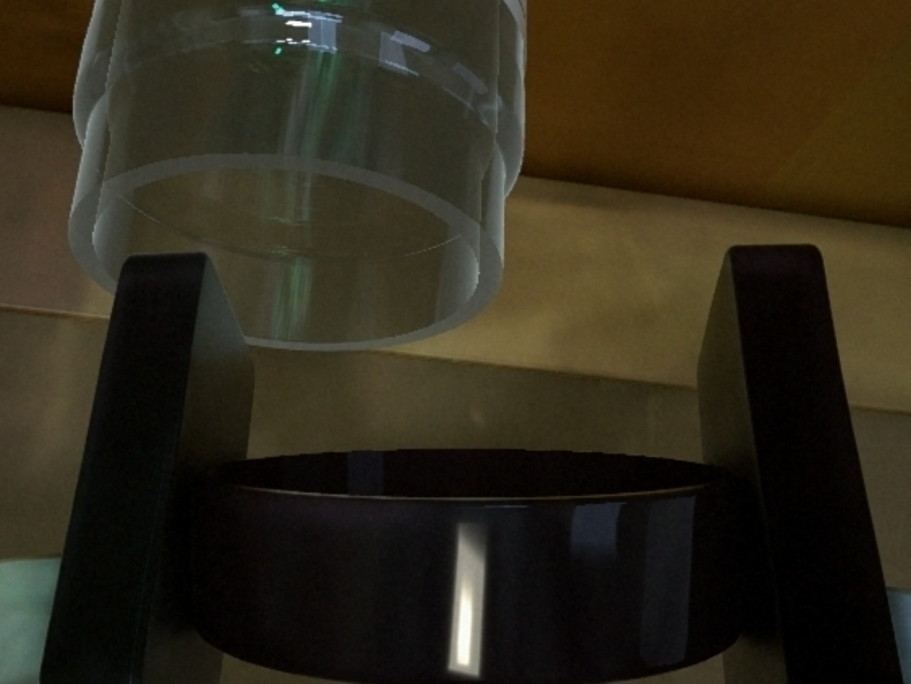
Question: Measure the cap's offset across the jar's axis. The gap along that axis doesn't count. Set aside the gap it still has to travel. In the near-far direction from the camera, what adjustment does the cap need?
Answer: Move it farther from the camera.
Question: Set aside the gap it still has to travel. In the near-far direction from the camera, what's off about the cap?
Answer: It's too near the camera.
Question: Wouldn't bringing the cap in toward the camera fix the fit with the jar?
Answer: No
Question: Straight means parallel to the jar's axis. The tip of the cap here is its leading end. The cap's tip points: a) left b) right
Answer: a
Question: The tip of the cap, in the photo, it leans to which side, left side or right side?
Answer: left
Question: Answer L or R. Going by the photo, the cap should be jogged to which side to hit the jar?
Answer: L
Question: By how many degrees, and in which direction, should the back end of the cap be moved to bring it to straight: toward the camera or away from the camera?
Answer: 21.4°, toward the camera
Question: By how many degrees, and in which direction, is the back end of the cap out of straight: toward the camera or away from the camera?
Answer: 21.4°, away from the camera
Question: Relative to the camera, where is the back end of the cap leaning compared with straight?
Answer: Away from the camera
